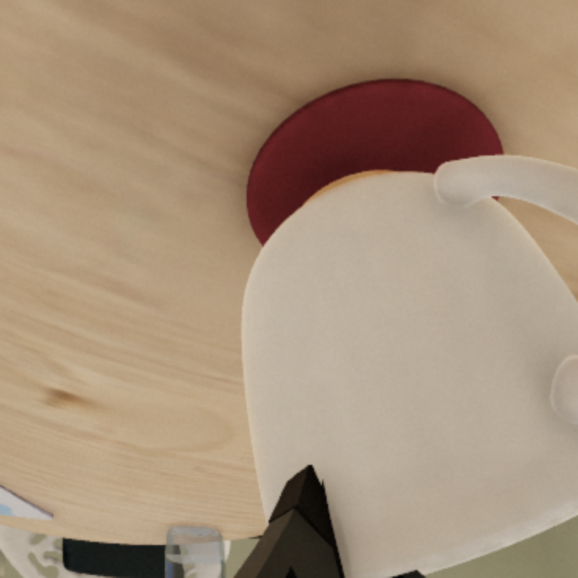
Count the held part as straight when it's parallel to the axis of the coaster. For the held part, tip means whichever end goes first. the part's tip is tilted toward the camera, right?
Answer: yes

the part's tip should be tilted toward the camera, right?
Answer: no

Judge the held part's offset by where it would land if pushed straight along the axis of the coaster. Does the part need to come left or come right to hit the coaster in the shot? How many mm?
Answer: Right, 8.0 mm

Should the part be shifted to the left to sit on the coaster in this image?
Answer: No

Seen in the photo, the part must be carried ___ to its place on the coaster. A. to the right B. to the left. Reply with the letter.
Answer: A

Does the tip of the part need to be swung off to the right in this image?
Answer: Yes.

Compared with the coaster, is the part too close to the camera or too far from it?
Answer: Too close

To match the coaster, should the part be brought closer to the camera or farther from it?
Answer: Farther
